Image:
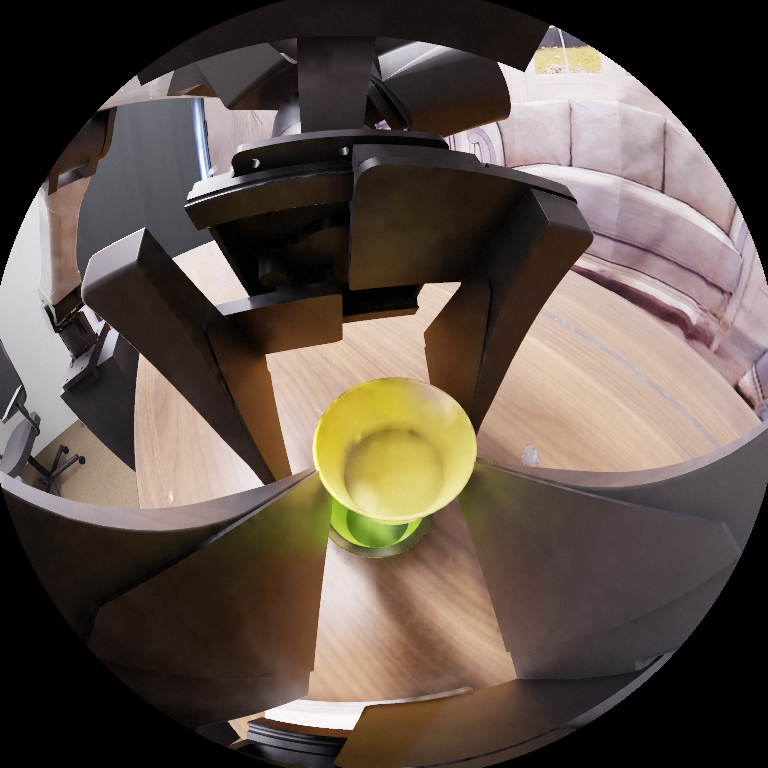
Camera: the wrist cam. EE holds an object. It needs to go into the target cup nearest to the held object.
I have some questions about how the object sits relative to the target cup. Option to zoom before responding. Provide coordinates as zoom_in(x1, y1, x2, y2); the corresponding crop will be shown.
zoom_in(260, 400, 500, 640)
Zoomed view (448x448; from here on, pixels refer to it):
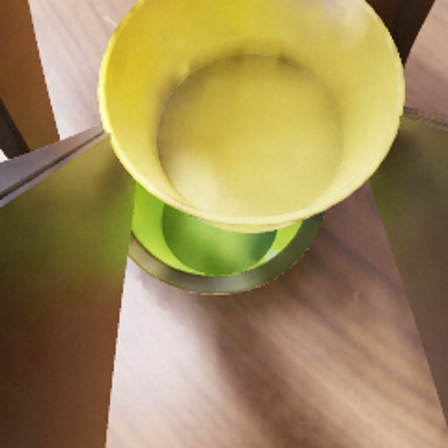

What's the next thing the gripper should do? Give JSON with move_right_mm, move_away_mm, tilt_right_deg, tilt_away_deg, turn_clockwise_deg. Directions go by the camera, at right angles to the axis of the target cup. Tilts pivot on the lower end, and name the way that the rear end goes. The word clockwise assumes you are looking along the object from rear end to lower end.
{"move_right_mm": -8.6, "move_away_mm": -2.4, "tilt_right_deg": 1, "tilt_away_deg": 3, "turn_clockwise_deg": 0}

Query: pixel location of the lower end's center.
[250, 136]

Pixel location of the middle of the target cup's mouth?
[214, 183]

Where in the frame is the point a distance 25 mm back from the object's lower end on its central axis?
[251, 80]

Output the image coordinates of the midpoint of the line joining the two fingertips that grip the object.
[245, 129]

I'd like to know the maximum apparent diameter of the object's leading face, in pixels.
200 px

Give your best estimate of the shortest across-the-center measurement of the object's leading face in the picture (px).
181 px

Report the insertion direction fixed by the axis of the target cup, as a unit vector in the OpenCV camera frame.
[0.01, 0.70, 0.72]

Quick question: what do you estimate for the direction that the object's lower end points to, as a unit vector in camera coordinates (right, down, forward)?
[0.02, 0.66, 0.75]

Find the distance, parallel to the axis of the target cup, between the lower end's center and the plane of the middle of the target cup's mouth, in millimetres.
22.3 mm

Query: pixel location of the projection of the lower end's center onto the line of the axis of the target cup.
[210, 147]

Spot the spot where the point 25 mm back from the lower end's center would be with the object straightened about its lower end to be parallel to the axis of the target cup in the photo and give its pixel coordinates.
[253, 74]

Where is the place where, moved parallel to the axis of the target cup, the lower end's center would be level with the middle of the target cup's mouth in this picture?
[248, 173]
